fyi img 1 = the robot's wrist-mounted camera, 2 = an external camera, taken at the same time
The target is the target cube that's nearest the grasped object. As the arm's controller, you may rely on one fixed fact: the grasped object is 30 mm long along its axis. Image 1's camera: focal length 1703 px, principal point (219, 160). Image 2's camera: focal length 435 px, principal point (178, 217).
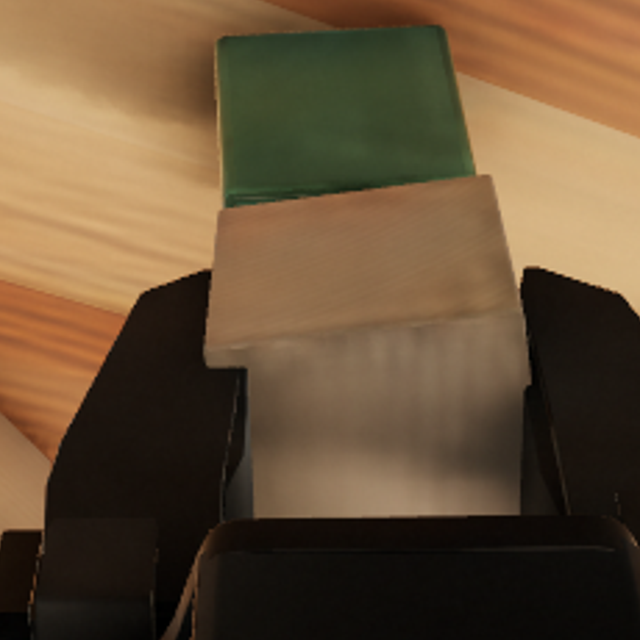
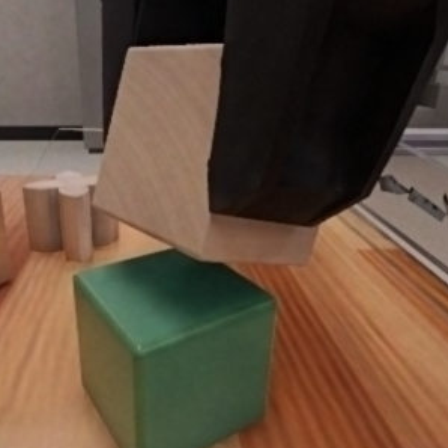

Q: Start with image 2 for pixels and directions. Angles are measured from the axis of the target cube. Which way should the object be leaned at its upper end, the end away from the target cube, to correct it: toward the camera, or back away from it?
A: Toward the camera

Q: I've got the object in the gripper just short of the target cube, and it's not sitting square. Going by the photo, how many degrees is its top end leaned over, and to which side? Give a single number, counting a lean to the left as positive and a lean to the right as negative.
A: -14°

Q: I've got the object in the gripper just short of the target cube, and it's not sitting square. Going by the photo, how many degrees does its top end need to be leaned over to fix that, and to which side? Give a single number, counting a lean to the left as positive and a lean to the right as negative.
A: 14°

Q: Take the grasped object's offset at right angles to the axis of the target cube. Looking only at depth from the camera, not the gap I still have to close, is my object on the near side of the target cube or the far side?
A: It's on the far side.

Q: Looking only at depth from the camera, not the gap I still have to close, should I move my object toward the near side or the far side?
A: Toward the near side.

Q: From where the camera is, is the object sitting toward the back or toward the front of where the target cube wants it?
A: back

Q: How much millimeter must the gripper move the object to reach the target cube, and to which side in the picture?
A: 4.9 mm to the left

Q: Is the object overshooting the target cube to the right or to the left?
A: right

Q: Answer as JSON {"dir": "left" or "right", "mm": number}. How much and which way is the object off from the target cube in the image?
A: {"dir": "right", "mm": 4.9}
